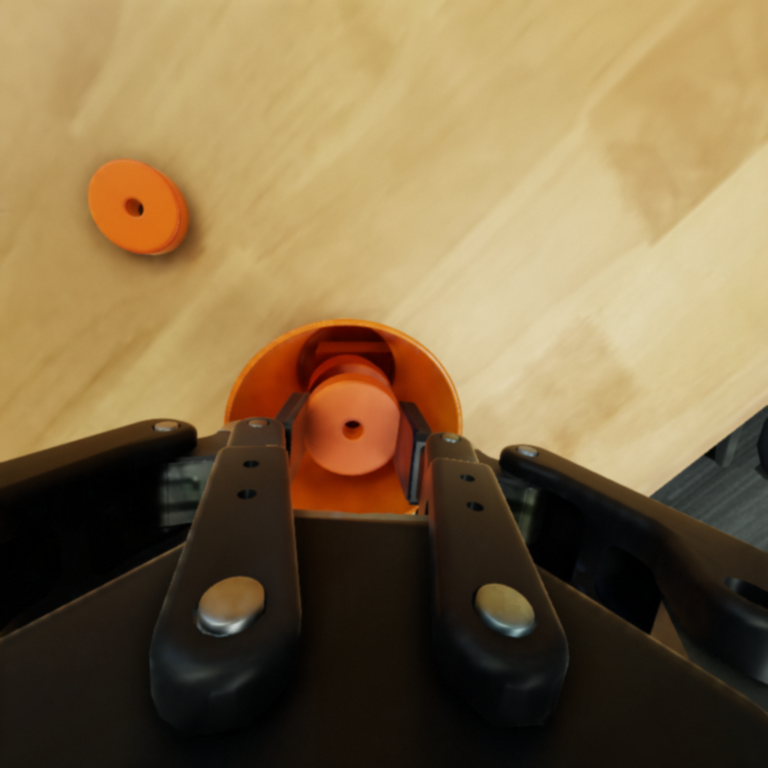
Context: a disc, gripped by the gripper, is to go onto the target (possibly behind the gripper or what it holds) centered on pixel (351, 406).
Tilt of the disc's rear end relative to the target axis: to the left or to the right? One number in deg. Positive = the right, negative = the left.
-1
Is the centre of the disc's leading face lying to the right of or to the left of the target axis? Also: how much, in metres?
0.0003 m right
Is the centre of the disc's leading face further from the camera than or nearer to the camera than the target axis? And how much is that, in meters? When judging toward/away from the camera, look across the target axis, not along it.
0.0002 m further
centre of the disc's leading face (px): (352, 419)
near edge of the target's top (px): (348, 362)
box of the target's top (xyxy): [306, 363, 395, 445]
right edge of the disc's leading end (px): (400, 416)
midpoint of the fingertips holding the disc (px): (352, 423)
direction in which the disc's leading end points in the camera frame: [-0.09, -0.30, 0.95]
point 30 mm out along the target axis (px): (353, 440)
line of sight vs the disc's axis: 23°
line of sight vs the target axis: 22°
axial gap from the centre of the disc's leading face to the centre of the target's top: 0.0127 m
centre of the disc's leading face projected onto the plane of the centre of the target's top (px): (351, 406)
